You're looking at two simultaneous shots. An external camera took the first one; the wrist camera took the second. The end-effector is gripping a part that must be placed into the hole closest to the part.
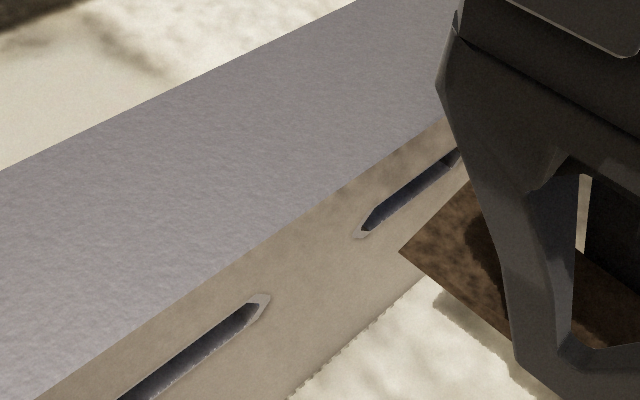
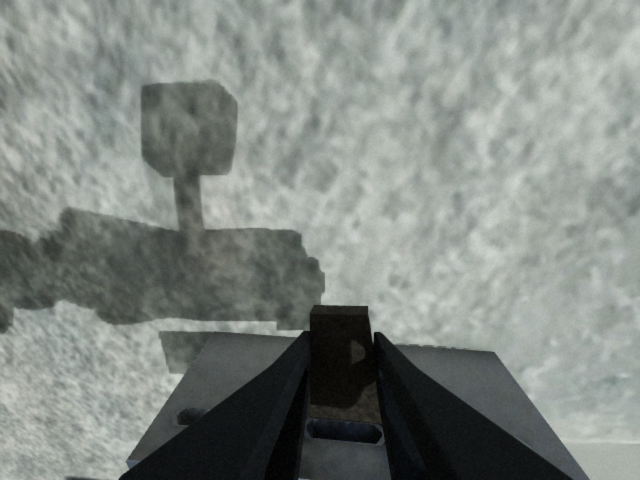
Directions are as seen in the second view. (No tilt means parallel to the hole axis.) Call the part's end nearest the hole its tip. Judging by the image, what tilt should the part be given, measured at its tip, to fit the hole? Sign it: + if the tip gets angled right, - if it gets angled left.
-6.4°
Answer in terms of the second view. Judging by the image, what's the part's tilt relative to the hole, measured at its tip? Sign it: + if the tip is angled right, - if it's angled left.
6.4°
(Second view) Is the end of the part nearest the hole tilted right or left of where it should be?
right
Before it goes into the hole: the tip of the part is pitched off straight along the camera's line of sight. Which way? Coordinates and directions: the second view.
Toward the lens
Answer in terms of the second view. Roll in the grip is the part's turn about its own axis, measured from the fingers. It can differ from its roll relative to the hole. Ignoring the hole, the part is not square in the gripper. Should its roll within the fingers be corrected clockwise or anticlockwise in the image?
Anticlockwise
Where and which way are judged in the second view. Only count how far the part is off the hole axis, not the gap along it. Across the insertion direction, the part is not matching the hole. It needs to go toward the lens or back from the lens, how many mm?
Toward the lens, 0.7 mm.
